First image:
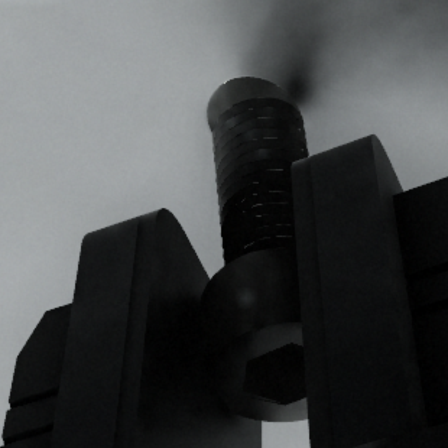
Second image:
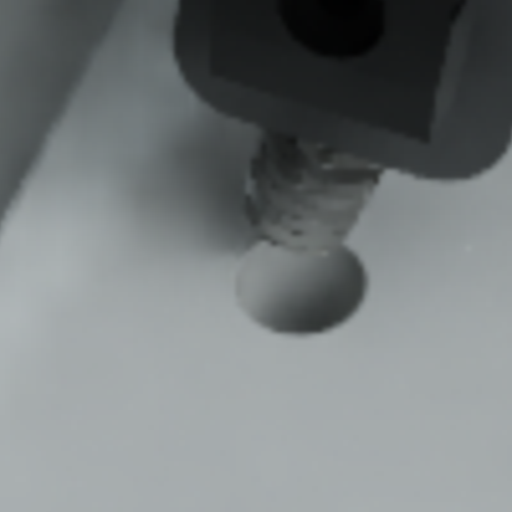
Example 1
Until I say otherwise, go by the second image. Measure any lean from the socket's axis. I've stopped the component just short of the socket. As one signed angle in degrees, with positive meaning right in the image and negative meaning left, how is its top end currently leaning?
22.2°

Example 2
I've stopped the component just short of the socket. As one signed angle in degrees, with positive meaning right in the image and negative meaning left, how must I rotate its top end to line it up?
-22.2°

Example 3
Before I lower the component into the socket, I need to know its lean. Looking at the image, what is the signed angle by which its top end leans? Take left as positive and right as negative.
-22.2°

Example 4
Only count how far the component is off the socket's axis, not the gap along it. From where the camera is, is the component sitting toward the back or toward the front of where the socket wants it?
back

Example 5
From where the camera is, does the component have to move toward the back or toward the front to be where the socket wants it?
front

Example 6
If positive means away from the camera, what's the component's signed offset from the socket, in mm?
+3 mm

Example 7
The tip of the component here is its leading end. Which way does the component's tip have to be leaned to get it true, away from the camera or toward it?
Away

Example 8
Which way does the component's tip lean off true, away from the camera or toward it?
Toward
